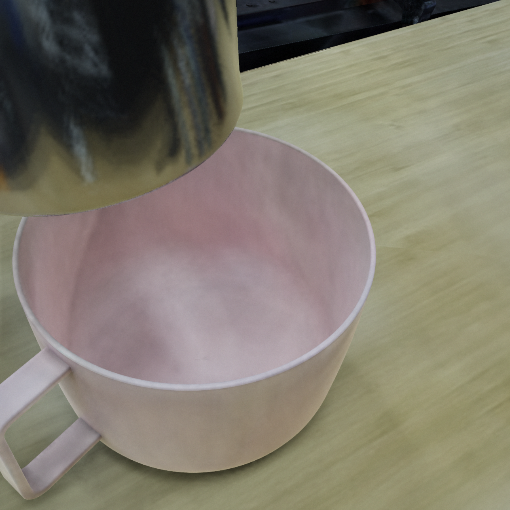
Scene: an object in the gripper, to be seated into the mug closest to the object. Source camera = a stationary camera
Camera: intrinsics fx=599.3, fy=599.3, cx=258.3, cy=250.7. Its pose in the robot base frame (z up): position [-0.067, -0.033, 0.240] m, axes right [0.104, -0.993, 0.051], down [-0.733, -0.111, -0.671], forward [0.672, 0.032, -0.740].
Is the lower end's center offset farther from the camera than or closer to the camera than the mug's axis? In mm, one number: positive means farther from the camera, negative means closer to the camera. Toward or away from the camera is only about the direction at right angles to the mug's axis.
-19.9
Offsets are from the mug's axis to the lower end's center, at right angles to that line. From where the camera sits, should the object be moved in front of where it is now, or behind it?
behind
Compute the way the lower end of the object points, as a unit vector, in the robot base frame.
[-0.05, -0.14, -0.99]
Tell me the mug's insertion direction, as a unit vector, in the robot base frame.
[0.00, 0.00, -1.00]
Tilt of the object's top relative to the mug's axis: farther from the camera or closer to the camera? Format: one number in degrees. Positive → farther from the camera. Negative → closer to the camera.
5
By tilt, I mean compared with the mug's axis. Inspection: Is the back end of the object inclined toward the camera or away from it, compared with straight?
The back end is inclined 5° away from the camera.
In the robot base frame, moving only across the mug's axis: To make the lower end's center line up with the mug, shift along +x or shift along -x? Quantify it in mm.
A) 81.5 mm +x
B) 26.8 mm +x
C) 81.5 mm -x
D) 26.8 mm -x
B
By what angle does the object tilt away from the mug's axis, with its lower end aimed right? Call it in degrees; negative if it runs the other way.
7
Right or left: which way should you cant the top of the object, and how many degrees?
Right, 7 degrees
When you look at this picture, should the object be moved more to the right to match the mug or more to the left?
right
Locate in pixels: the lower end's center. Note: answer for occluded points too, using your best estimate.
(90, 120)
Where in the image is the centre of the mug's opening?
(198, 231)
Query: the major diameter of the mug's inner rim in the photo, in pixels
353
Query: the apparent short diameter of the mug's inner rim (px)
256
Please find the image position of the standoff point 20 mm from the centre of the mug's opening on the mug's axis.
(196, 188)
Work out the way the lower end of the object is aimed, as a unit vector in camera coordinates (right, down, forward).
[0.09, 0.72, 0.69]
